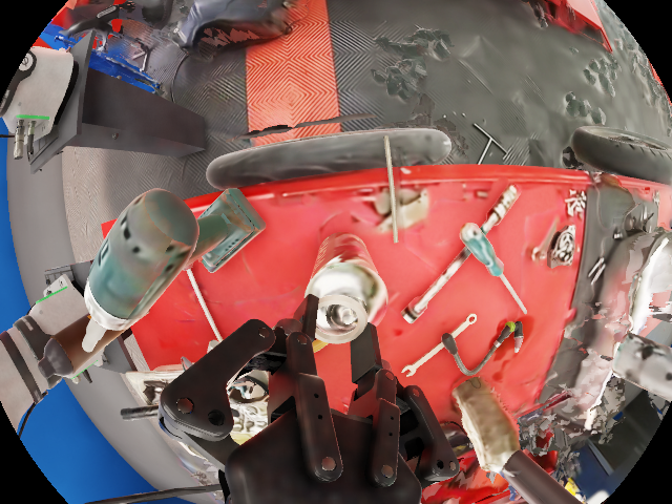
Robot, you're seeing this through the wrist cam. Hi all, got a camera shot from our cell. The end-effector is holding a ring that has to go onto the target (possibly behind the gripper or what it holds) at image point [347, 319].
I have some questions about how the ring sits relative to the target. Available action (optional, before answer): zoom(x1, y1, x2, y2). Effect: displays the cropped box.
zoom(290, 260, 400, 370)
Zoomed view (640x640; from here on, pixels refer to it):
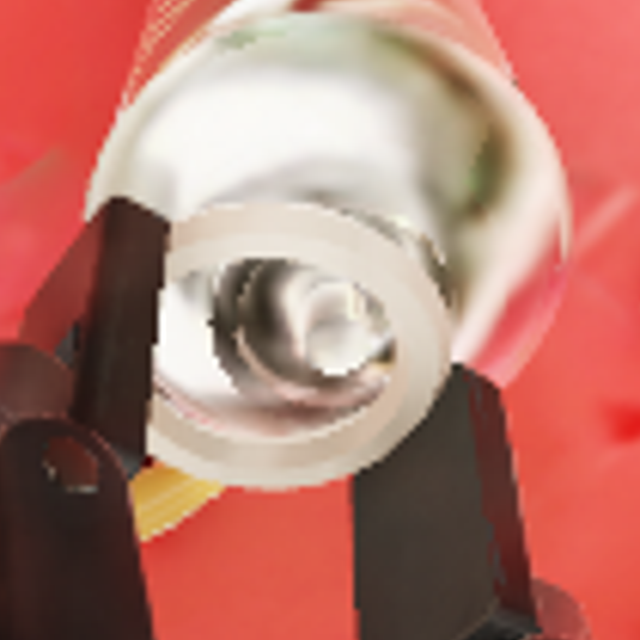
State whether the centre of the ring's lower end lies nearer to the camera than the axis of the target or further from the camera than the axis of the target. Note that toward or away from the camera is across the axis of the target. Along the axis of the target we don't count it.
nearer
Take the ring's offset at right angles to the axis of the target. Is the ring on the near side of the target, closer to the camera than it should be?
Yes
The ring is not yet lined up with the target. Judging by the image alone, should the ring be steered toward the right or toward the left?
Toward the right
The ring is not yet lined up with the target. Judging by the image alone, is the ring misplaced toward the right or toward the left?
Toward the left
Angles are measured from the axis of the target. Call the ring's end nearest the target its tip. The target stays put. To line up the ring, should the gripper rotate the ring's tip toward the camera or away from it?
Rotate the tip 13° away from the camera.
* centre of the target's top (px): (335, 345)
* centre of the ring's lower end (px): (267, 337)
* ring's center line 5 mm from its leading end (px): (266, 367)
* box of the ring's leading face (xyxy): [91, 194, 444, 459]
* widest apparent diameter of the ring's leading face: 353 px
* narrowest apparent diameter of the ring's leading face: 264 px
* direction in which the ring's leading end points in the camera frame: [0.02, -0.45, 0.89]
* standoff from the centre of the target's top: 5.8 mm
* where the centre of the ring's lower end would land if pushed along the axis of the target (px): (267, 313)
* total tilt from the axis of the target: 13°
